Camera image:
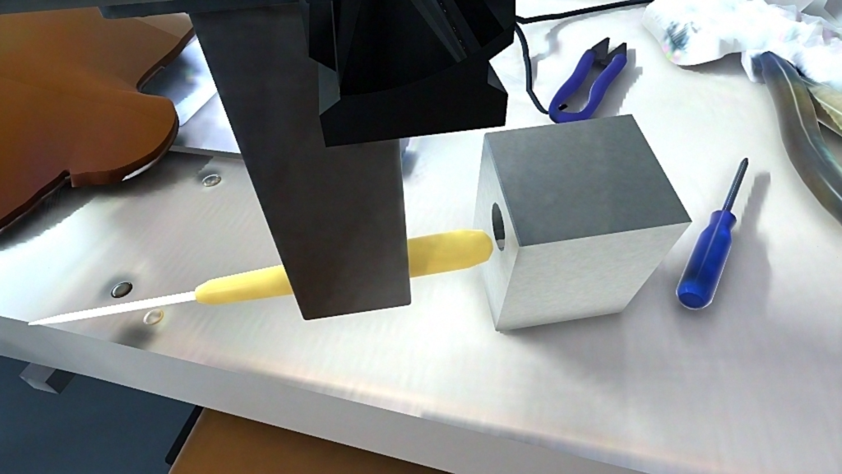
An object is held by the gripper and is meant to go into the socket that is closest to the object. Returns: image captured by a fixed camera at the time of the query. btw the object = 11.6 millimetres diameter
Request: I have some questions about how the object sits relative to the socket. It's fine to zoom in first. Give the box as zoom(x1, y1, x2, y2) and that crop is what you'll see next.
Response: zoom(370, 170, 540, 340)
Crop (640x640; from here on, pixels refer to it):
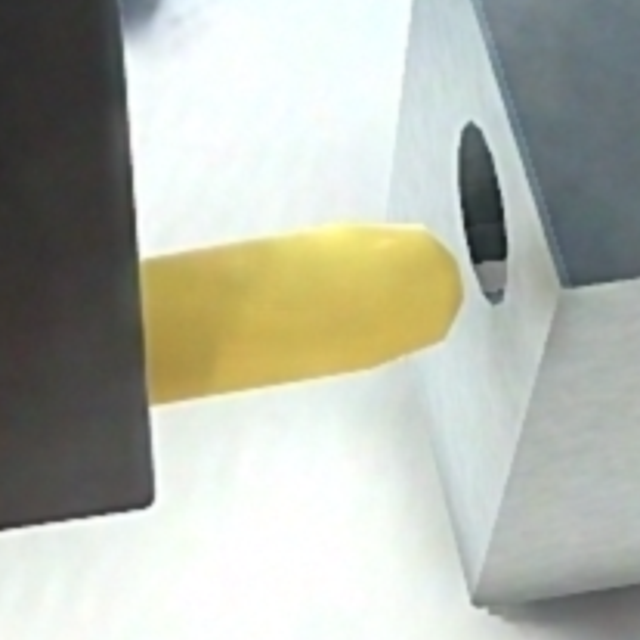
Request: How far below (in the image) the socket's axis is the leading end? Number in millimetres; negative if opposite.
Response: +4.7
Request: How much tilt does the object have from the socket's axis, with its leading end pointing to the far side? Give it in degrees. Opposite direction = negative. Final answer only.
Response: -1
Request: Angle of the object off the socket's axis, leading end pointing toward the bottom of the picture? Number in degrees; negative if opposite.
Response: -2
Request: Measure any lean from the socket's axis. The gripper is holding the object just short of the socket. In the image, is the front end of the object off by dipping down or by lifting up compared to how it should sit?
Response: up
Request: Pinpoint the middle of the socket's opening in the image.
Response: (481, 213)
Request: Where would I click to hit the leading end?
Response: (456, 279)
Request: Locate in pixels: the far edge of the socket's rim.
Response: (462, 218)
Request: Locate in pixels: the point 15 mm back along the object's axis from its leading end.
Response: (265, 312)
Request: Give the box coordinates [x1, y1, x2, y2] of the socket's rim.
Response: [458, 122, 507, 305]
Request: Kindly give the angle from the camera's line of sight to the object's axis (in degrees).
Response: 79 deg
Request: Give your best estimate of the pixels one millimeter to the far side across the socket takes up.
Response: 2.9
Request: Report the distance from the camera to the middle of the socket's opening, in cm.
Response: 14.5 cm
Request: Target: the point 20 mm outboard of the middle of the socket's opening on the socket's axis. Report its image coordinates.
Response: (230, 249)
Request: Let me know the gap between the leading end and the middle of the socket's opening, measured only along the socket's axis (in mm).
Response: 3.2 mm
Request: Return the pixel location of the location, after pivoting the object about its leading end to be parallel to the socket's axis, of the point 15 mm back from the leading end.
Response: (264, 307)
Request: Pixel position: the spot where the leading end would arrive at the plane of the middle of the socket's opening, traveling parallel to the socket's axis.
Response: (497, 273)
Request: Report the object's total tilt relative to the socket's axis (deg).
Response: 2 deg
